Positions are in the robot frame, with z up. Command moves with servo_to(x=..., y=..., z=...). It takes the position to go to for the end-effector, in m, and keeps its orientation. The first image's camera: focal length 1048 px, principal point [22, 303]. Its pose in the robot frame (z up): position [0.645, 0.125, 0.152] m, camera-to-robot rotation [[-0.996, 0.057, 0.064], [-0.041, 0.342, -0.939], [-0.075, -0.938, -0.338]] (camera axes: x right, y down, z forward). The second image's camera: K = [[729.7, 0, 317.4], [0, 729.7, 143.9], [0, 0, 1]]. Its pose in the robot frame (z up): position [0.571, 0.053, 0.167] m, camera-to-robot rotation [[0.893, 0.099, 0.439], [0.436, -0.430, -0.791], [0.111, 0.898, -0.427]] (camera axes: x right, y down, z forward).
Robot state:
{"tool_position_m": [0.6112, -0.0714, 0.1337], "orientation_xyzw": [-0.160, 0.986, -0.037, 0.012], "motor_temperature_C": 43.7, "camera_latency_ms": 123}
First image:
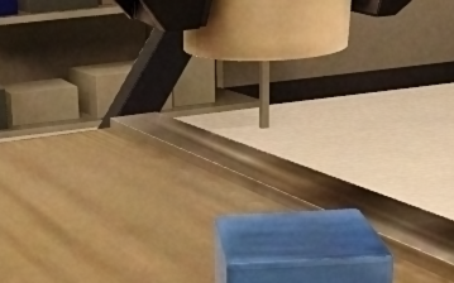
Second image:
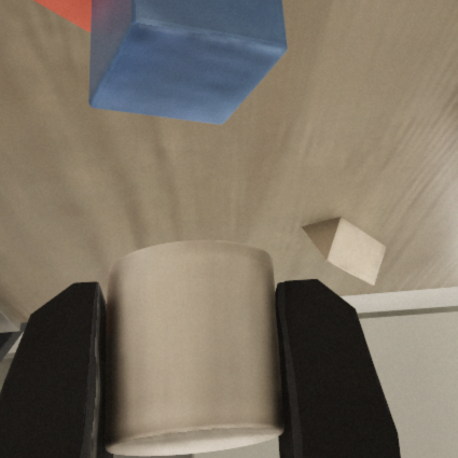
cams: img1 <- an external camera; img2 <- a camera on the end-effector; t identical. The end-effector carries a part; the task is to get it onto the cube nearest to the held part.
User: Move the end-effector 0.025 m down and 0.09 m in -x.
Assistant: servo_to(x=0.5212, y=-0.0714, z=0.1087)
